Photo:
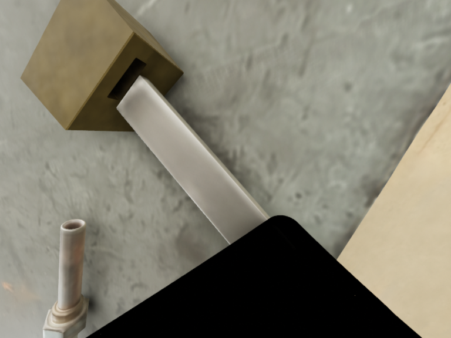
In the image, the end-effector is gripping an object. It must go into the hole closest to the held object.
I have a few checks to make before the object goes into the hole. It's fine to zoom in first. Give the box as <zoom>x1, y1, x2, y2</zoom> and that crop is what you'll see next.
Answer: <zoom>70, 40, 260, 230</zoom>
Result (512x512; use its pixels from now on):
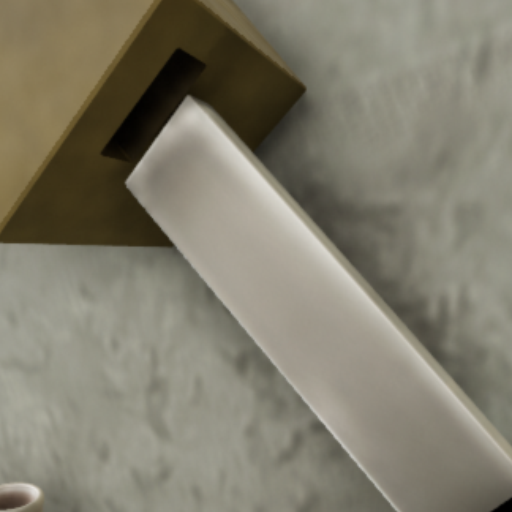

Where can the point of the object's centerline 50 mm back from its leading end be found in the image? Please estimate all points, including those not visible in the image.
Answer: [361, 371]

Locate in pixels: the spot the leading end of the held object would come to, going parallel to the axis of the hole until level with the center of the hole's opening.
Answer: [157, 133]

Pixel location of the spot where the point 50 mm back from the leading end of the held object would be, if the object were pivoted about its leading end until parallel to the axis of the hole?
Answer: [362, 372]

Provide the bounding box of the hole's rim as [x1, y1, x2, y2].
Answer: [98, 46, 207, 163]

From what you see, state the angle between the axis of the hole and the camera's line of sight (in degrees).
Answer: 53.3 deg

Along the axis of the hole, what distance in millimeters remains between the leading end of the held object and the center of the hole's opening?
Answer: 2 mm

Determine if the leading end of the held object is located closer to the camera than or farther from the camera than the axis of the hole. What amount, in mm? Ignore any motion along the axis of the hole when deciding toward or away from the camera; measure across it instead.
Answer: farther, 5 mm

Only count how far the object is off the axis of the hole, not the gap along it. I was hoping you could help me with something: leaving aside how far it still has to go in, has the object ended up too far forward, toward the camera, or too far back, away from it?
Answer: back

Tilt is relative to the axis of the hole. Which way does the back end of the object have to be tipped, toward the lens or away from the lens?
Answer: Away from the lens

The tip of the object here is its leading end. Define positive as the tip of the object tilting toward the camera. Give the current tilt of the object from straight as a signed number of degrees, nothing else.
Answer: -3.8

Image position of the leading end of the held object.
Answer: [165, 142]

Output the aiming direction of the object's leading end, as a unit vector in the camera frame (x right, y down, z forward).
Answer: [-0.66, -0.75, 0.05]

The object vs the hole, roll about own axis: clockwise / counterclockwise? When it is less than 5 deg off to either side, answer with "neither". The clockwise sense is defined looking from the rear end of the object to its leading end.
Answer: neither

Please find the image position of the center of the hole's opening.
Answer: [153, 109]
